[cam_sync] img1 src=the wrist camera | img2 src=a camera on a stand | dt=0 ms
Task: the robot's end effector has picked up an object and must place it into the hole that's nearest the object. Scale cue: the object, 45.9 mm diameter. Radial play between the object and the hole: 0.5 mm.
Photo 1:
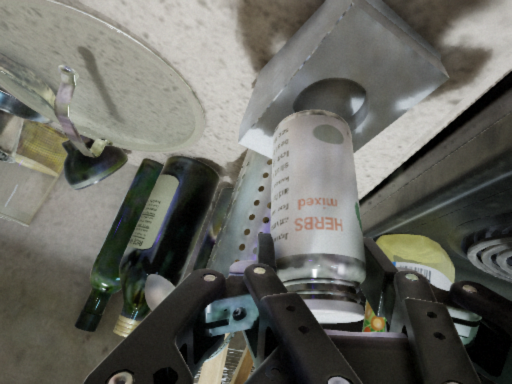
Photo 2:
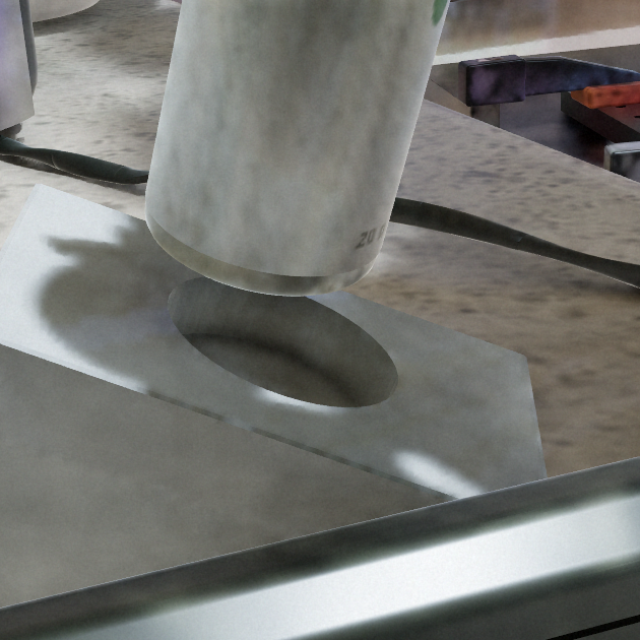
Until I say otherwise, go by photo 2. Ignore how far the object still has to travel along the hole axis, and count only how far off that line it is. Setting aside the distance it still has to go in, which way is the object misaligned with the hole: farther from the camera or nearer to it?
Farther
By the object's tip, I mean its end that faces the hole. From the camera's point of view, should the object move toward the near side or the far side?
Toward the near side.
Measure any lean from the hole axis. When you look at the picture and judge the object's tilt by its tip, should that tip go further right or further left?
The tip should go further left.
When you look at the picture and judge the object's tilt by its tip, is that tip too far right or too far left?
The tip is too far right.
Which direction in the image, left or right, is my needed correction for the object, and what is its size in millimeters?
Right, 11.4 mm
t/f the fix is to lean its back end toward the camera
false
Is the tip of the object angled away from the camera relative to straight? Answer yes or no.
yes
